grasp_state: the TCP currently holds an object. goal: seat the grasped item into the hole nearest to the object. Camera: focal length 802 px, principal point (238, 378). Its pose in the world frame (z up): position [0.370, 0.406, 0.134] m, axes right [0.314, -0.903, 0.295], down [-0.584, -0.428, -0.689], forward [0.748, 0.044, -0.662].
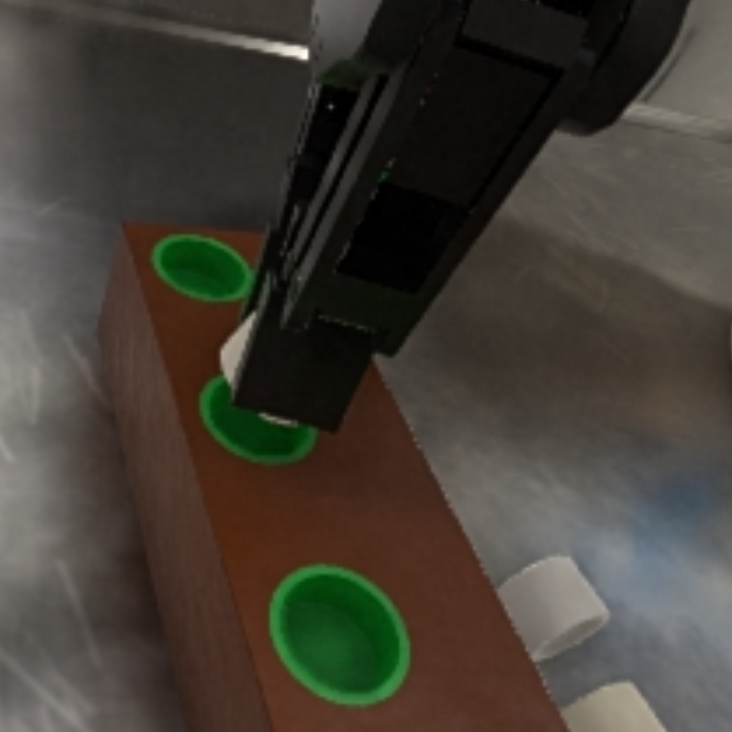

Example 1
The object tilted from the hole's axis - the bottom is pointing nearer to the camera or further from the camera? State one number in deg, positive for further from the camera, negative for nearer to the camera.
-14
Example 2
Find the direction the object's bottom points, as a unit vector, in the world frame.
[-0.24, 0.30, -0.93]
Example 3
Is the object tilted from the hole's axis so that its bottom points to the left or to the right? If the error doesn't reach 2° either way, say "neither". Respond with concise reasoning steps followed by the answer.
Bottom at (259, 386)
10 mm back along its center line: (297, 347)
If it were straight, that would be at (278, 345)
The difference has a component of 17.8 px to the right
At about 5.99 px/mm, that's 17.8 / 5.99 = 3.0 mm
Its tail end leans asin(3.0 / 10) = 17° that way, so its bottom points to the left
Final answer: left
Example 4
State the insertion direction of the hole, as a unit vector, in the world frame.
[0.00, 0.00, -1.00]
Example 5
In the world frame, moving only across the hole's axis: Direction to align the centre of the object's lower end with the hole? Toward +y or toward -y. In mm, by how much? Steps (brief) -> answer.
Move to the right ≈ 2.1 mm, along [0.01, -1.00, 0.00]
Move further from the camera ≈ 2.5 mm, along [1.00, 0.01, 0.00]
y: 2.1 × -1.0 + 2.5 × 0.01 = -2.1 mm
Final answer: -y, 2.1 mm
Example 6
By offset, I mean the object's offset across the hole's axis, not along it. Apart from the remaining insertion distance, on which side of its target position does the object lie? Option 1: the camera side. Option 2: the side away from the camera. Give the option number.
1
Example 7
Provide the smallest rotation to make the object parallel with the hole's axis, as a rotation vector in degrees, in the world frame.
[-17, -14, 0]
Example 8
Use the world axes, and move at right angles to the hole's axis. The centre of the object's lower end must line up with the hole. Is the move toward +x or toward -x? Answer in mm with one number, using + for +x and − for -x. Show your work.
Move to the right ≈ 2.1 mm, along [0.01, -1.00, 0.00]
Move further from the camera ≈ 2.5 mm, along [1.00, 0.01, 0.00]
x: 2.1 × 0.01 + 2.5 × 1.0 = 2.5 mm
Final answer: 2.5
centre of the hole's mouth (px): (259, 415)
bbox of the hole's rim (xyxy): [208, 377, 308, 456]
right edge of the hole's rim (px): (307, 437)
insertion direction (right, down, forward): [-0.29, 0.69, 0.66]
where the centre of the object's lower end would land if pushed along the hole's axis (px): (244, 419)
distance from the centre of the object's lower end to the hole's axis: 3.3 mm
